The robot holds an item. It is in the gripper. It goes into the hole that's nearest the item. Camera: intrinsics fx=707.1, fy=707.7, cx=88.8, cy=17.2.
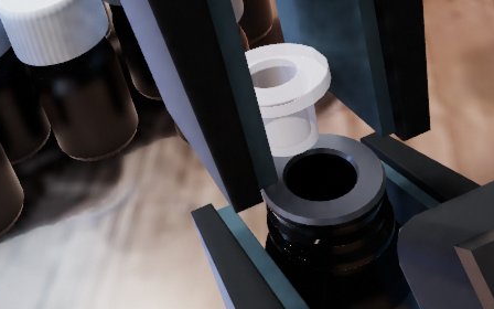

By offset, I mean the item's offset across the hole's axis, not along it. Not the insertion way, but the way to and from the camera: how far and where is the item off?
3.6 mm too far from the camera
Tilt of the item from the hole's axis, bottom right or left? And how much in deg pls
1° right
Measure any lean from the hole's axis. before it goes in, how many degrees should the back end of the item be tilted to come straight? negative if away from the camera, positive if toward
+4°
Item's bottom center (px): (286,137)
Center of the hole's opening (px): (320,173)
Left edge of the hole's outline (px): (284,178)
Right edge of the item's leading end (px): (319,131)
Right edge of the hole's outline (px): (356,168)
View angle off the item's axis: 53°
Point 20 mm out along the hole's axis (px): (300,73)
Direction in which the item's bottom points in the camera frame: [0.31, 0.86, 0.40]
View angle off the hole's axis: 45°
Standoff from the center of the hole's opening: 5.3 mm
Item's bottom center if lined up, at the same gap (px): (315,148)
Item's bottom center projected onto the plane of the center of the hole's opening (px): (292,161)
